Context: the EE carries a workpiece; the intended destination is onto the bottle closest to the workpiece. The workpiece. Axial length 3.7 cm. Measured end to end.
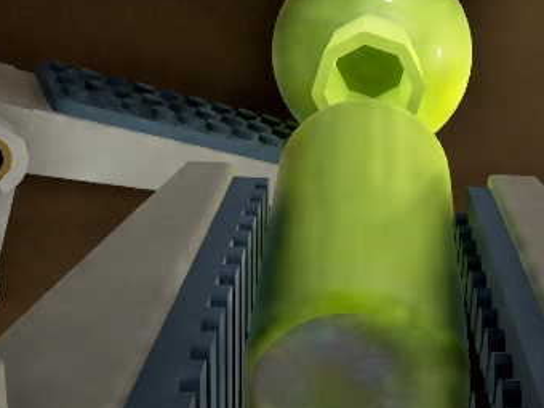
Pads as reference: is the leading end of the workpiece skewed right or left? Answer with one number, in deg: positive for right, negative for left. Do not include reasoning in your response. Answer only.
0
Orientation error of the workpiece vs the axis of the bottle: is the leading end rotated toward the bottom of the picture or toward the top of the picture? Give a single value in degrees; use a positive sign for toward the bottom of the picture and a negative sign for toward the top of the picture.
-16
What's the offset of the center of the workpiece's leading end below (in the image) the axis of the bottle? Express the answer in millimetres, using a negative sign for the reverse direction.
6
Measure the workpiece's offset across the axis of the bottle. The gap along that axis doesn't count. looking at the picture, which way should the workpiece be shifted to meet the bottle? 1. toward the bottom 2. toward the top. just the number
2
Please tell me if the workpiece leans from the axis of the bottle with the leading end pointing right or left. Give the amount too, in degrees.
1° right
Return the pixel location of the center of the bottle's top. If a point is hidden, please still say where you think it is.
(368, 89)
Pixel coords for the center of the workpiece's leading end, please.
(363, 176)
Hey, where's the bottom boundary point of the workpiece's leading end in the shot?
(364, 251)
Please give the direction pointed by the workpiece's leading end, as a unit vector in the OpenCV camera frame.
[0.00, -0.57, 0.82]
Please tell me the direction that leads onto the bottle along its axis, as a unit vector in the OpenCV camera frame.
[-0.01, -0.33, 0.95]
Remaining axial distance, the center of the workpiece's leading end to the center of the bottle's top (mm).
Hard to tell when looking along the axis: roughly 11 to 26 mm. A look from the side would help.
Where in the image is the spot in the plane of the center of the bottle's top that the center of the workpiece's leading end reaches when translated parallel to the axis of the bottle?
(365, 143)
